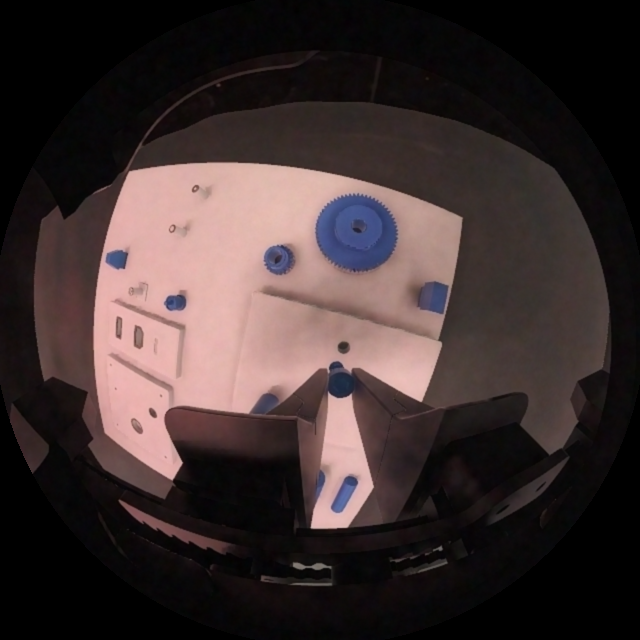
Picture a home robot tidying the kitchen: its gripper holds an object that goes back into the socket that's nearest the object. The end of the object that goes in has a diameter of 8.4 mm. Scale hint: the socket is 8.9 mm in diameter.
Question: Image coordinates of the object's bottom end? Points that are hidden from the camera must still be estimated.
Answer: [336, 367]
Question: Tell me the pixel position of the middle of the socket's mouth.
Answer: [343, 347]
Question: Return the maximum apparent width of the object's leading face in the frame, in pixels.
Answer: 15
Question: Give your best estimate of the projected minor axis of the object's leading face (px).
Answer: 14
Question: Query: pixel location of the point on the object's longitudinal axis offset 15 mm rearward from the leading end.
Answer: [338, 376]
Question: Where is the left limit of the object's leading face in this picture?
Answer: [328, 367]
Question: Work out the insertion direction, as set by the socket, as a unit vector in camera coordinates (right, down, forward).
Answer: [0.05, -0.09, 0.99]
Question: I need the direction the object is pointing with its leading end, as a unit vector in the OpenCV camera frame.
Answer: [-0.01, -0.08, 1.00]
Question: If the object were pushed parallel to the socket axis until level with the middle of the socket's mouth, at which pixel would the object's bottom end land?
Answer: [335, 353]
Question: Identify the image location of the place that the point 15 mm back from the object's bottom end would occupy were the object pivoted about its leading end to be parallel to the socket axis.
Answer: [336, 376]
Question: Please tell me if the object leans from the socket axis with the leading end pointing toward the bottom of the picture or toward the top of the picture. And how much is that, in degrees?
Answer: 0°
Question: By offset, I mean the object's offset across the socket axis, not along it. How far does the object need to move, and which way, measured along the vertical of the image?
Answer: 4.4 mm toward the top
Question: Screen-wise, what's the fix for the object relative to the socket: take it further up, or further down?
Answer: Take it further up on the screen.
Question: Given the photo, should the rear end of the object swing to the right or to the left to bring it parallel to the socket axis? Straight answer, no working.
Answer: left
